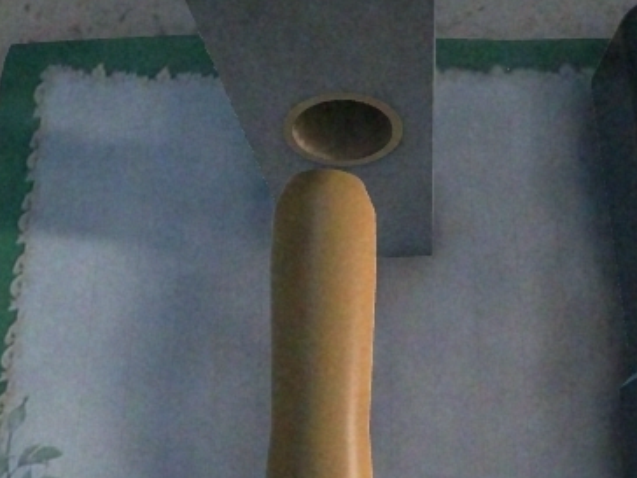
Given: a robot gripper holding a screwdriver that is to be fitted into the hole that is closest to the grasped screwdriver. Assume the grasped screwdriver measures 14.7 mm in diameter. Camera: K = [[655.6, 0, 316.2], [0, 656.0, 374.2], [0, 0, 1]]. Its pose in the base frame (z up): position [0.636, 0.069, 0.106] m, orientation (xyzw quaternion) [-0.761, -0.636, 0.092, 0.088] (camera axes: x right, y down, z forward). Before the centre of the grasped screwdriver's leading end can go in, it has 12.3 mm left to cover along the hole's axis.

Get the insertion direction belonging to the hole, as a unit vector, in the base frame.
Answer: [-0.98, 0.20, 0.00]

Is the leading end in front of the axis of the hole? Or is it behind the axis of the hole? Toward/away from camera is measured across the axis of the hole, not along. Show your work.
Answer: Leading end at (324, 180), hole at (342, 132)
Gap along the axis ≈ 12.3 mm
Pushed straight in, it lands at (326, 105)
Its miss has a component of 26.4 px toward the viewer
Scale that way ≈ 4.15 px/mm
Offset = 26.4 / 4.15 = 6.4 mm
Final answer: In front

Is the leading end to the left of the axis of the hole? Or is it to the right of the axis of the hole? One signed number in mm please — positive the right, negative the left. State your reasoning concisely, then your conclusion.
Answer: Leading end at (324, 180), hole at (342, 132)
Gap along the axis ≈ 12.3 mm
Pushed straight in, it lands at (326, 105)
Its miss has a component of 16.4 px to the left
Scale that way ≈ 6.61 px/mm
Offset = 16.4 / 6.61 = 2.5 mm
Final answer: -2.5

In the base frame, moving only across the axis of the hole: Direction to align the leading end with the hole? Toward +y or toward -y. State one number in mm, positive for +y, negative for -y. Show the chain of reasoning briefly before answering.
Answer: Move to the right ≈ 2.5 mm, along [0.20, 0.98, -0.02]
Move away from the viewer ≈ 6.4 mm, along [0.00, -0.02, -1.00]
y: 2.5 × 0.98 + 6.4 × -0.02 = 2.3 mm
Final answer: 2.3

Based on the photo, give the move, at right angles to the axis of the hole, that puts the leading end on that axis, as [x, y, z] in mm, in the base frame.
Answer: [0.5, 2.3, -6.4]

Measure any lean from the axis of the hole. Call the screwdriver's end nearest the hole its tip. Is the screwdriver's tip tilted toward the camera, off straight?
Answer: Yes.

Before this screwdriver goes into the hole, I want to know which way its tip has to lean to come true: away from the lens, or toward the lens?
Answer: Away from the lens

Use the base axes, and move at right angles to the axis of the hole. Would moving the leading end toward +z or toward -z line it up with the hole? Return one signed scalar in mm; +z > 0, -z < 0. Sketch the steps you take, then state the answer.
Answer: Move to the right ≈ 2.5 mm, along [0.20, 0.98, -0.02]
Move away from the viewer ≈ 6.4 mm, along [0.00, -0.02, -1.00]
z: 2.5 × -0.02 + 6.4 × -1.0 = -6.4 mm
Final answer: -6.4
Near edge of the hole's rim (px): (344, 99)
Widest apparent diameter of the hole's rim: 100 px
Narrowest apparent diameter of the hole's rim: 61 px
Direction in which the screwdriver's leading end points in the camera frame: [0.02, -0.99, 0.16]
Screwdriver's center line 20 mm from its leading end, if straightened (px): (320, 313)
